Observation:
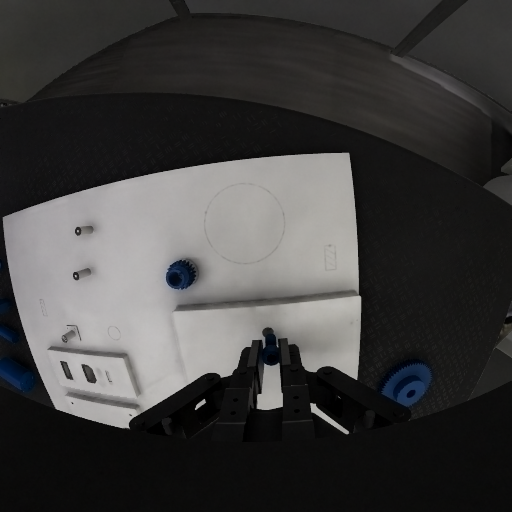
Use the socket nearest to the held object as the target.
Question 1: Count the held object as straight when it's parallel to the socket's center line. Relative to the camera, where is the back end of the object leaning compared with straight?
Away from the camera

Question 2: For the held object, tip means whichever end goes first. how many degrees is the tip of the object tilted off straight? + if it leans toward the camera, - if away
+4°

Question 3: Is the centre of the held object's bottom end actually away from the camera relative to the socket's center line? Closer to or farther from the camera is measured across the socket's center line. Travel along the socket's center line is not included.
Yes

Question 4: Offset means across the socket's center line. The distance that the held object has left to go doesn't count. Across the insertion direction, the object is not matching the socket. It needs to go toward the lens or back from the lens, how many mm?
Toward the lens, 4.1 mm.
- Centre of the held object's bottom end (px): [270, 337]
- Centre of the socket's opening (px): [268, 332]
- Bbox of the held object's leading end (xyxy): [265, 333, 275, 342]
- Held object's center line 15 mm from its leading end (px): [270, 347]
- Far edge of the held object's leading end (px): [270, 342]
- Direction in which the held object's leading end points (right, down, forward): [0.03, -0.22, 0.97]
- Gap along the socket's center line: 0.5 mm
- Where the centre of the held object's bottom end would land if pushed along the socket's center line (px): [270, 337]
